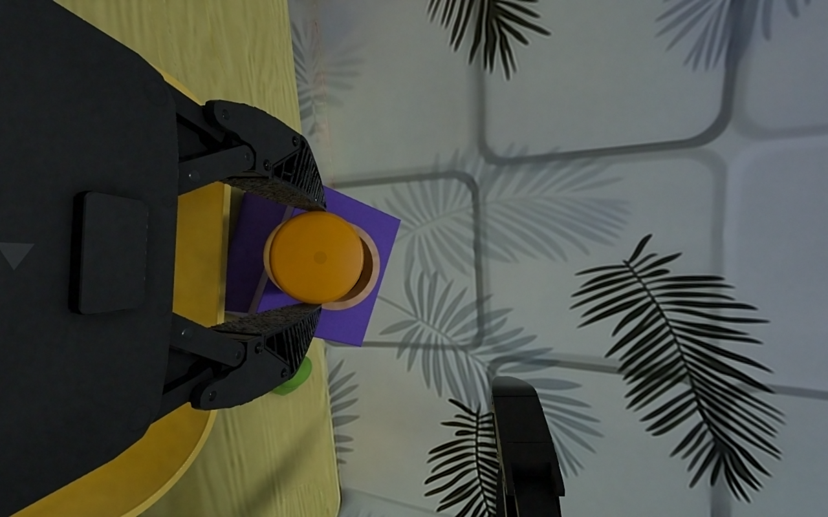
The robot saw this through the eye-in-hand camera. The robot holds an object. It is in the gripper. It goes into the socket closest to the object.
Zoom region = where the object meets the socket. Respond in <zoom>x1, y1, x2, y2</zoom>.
<zoom>120, 140, 410, 430</zoom>
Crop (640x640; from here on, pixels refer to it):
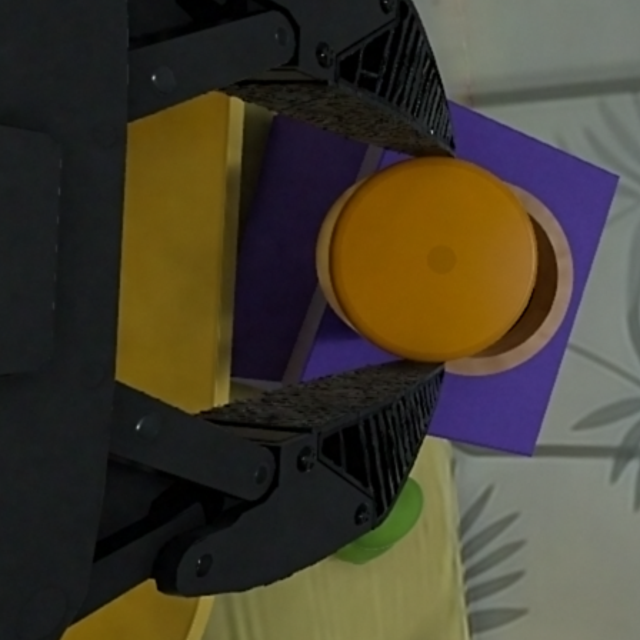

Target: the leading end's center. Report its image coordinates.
(412, 257)

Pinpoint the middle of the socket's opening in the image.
(482, 277)

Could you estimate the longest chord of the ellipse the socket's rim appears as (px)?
163 px

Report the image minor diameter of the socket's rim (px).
158 px

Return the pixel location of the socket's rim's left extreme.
(398, 279)

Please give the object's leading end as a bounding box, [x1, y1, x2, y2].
[315, 168, 497, 344]

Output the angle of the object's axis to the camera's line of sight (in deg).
12°

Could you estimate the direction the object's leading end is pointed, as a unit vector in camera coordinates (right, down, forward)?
[-0.50, -0.02, 0.87]

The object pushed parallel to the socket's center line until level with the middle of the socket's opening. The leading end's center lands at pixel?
(399, 256)

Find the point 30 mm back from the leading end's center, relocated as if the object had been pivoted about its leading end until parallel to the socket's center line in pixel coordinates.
(435, 259)

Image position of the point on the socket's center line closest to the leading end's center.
(500, 279)

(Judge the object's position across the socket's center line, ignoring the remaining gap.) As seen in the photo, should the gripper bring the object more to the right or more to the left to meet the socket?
It should bring it more to the right.

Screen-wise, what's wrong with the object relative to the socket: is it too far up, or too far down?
It's too far up on the screen.

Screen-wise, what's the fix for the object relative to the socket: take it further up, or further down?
Take it further down on the screen.

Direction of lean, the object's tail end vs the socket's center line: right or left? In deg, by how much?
0°

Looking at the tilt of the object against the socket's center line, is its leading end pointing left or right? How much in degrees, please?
0°
